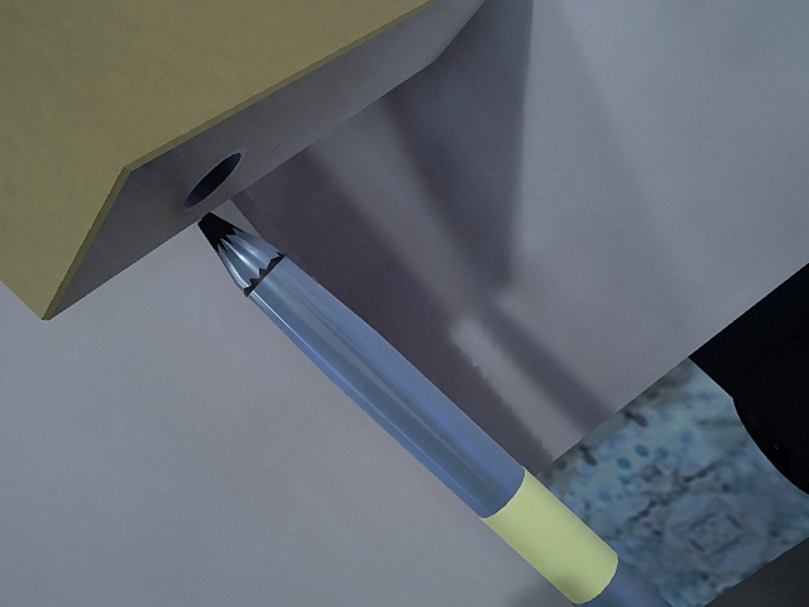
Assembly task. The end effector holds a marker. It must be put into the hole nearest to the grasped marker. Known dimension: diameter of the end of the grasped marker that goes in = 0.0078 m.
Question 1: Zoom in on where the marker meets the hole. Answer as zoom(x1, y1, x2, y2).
zoom(70, 80, 360, 370)
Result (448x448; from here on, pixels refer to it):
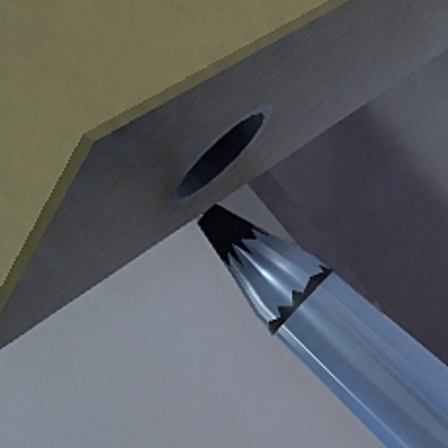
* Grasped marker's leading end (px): (206, 213)
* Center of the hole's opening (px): (220, 155)
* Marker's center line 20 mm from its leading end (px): (391, 383)
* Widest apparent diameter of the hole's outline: 119 px
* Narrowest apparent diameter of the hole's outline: 26 px
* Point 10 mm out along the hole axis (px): (312, 247)
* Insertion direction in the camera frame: [-0.70, -0.71, -0.05]
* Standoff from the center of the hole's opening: 2 mm
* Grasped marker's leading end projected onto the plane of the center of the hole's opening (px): (188, 195)

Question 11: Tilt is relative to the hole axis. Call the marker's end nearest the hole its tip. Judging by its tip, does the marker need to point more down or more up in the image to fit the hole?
up

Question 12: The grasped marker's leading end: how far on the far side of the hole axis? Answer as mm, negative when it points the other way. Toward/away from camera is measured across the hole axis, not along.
+2

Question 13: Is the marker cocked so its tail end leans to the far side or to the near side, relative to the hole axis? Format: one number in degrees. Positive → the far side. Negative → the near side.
+3.9

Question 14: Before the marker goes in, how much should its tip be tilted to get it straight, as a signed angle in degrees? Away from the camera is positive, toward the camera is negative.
+3.9°

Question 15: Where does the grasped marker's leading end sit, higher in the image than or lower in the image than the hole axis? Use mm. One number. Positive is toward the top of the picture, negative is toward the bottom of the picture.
-4

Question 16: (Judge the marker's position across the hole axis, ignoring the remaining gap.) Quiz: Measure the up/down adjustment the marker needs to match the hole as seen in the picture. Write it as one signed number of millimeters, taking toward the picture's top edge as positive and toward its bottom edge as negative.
+4 mm
